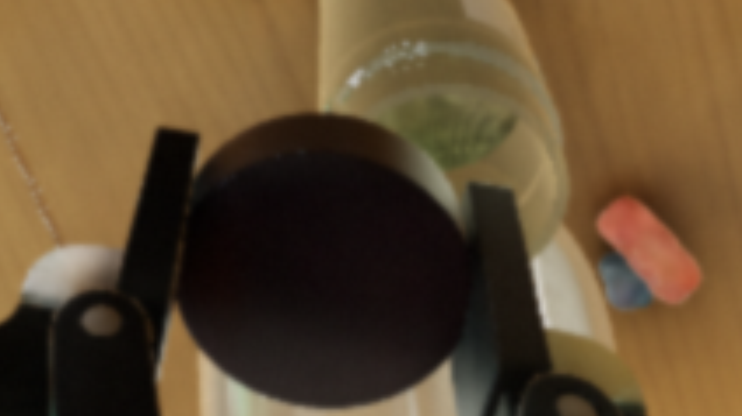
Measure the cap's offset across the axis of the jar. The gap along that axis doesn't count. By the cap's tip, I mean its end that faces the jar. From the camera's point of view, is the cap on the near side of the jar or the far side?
The far side.
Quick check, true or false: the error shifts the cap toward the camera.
False
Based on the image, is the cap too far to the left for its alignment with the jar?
Yes
